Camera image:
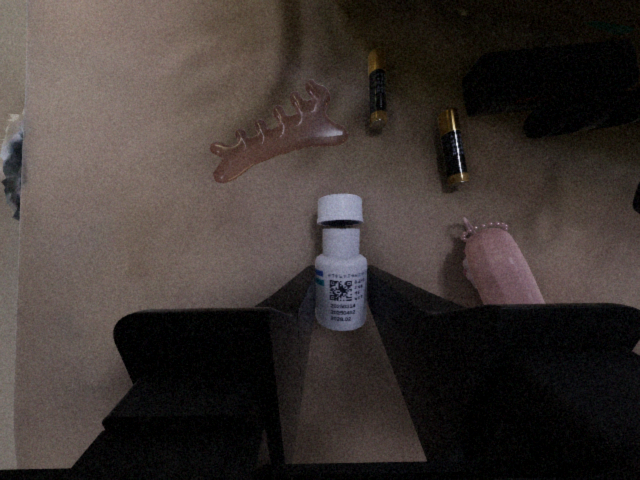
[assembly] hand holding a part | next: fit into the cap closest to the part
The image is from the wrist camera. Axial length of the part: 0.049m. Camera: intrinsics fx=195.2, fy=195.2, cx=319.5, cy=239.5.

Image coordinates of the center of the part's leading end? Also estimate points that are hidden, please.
[340, 228]

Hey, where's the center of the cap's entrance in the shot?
[339, 223]

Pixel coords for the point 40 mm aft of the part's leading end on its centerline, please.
[340, 303]

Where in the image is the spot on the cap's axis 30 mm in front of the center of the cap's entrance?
[341, 279]

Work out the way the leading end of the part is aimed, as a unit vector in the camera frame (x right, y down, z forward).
[-0.01, -1.00, -0.08]

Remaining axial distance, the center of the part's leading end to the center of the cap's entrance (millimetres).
3.6 mm

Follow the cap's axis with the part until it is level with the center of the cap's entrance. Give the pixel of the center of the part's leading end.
[340, 221]

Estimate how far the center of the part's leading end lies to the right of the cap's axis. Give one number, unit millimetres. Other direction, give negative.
0.4

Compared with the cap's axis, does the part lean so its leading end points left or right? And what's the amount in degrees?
Right, 1.3 degrees

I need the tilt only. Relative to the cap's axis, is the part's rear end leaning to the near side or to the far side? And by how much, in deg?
Far side, 7.9 degrees

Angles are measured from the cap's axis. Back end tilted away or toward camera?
away

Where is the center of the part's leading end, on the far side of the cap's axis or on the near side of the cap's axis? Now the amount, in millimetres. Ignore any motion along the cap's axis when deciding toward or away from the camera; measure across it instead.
Hard to tell from this view: probably between 12.0 mm to the near side and 4.0 mm to the far side. A closer look or another angle would help.

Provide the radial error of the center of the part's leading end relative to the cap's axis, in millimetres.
4.6 mm
